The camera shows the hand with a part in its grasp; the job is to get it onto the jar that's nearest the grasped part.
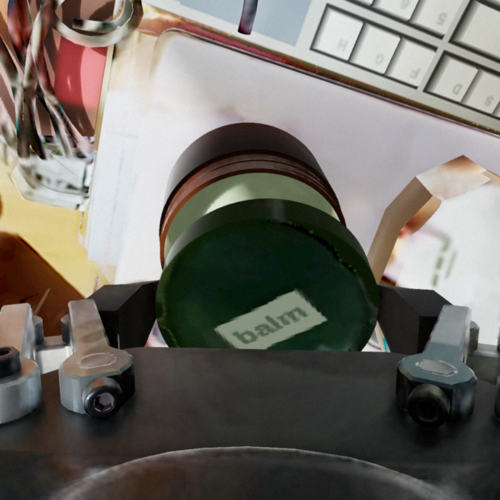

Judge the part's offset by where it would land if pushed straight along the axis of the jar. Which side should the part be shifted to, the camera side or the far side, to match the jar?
The camera side, 13 mm.
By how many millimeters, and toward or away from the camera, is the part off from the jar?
13 mm away from the camera.
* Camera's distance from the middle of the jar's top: 17.2 cm
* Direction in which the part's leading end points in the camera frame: [0.01, -0.54, 0.84]
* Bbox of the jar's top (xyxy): [159, 168, 348, 327]
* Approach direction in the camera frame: [-0.08, -0.54, 0.84]
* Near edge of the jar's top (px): [239, 169]
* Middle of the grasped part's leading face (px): [265, 291]
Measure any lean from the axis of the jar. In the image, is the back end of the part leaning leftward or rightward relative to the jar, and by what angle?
Leftward, 5.0°
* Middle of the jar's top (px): [255, 256]
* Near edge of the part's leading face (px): [250, 198]
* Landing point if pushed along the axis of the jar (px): [264, 281]
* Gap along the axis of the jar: 0.6 cm
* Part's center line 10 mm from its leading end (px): [266, 308]
